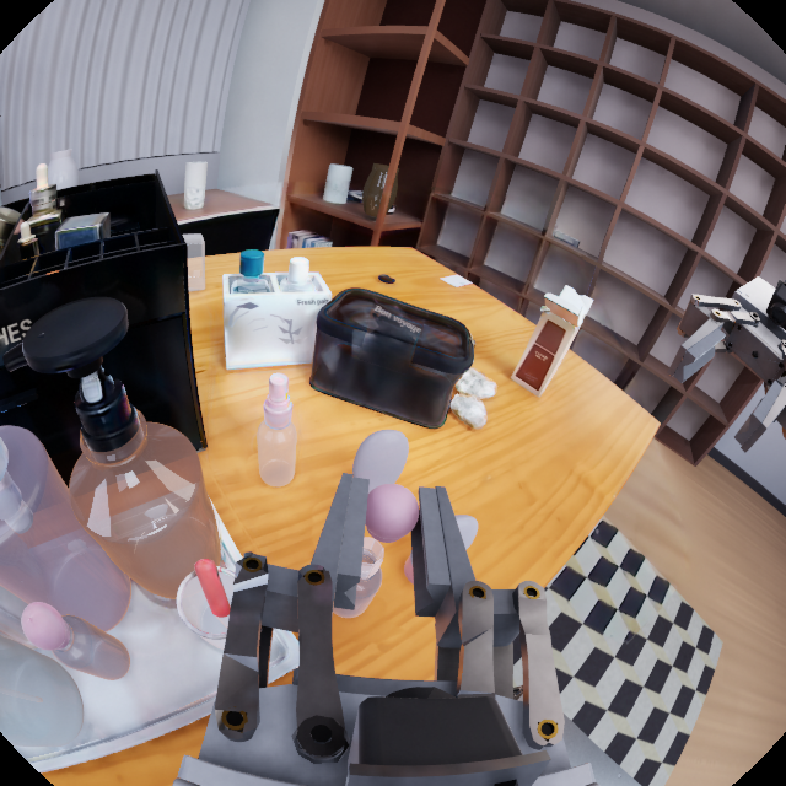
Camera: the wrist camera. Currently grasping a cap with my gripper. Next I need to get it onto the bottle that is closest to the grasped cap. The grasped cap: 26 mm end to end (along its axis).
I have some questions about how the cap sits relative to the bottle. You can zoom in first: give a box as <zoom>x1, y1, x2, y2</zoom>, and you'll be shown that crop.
<zoom>320, 460, 450, 590</zoom>
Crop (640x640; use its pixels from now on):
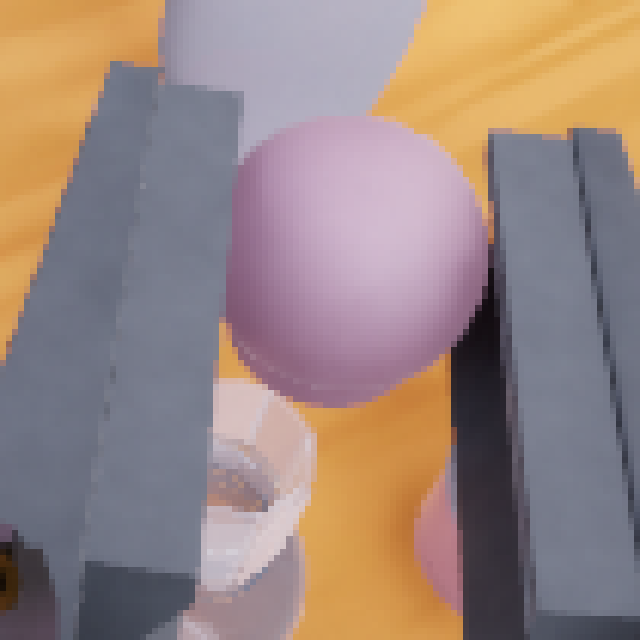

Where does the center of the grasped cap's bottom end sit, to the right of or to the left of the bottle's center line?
Right

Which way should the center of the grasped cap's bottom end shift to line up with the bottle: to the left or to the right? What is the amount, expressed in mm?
Left, 2.9 mm

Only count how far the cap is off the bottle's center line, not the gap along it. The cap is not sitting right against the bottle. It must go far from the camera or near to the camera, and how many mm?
Near to the camera, by 1.9 mm.

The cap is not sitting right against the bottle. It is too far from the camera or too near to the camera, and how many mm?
Too far from the camera, by 1.9 mm.

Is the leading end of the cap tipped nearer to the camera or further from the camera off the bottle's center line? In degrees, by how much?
Further, 2 deg
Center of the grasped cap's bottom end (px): [325, 320]
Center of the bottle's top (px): [236, 448]
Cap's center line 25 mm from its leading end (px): [370, 182]
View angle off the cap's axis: 30 deg
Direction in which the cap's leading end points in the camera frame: [-0.17, 0.75, 0.64]
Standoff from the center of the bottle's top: 28.8 mm
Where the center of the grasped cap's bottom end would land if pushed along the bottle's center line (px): [268, 444]
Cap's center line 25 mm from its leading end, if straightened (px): [389, 179]
